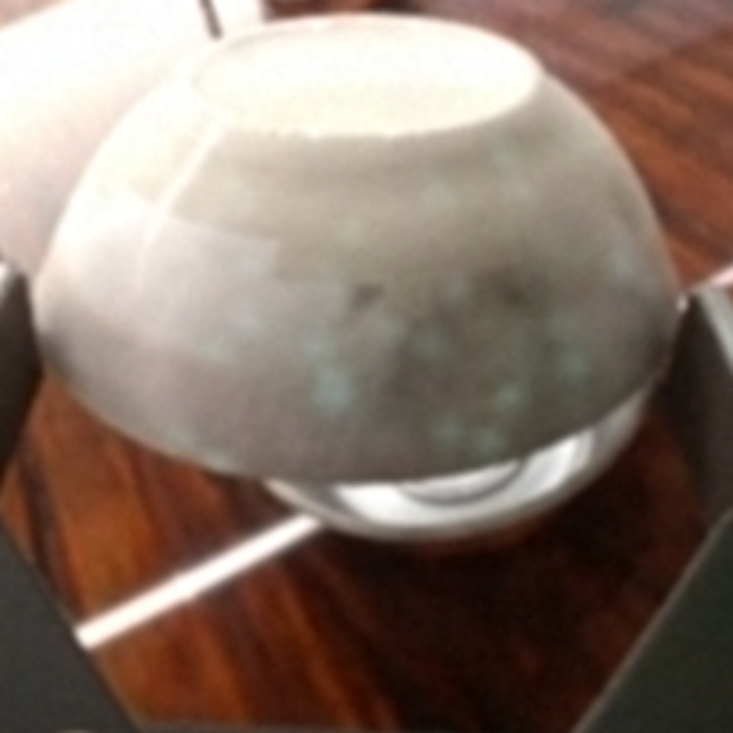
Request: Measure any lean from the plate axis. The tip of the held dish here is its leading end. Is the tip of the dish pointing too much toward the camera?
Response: Yes
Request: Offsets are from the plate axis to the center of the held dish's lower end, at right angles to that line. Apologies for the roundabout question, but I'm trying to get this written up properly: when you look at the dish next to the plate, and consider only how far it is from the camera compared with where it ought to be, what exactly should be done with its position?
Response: Move it farther from the camera
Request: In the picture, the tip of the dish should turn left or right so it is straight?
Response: right
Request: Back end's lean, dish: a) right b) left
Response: a
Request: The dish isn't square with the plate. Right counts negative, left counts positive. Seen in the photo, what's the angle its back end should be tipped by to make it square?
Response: 12°
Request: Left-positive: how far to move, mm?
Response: -9.1 mm
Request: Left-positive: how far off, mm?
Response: 9.1 mm
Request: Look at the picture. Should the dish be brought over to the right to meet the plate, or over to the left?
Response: right
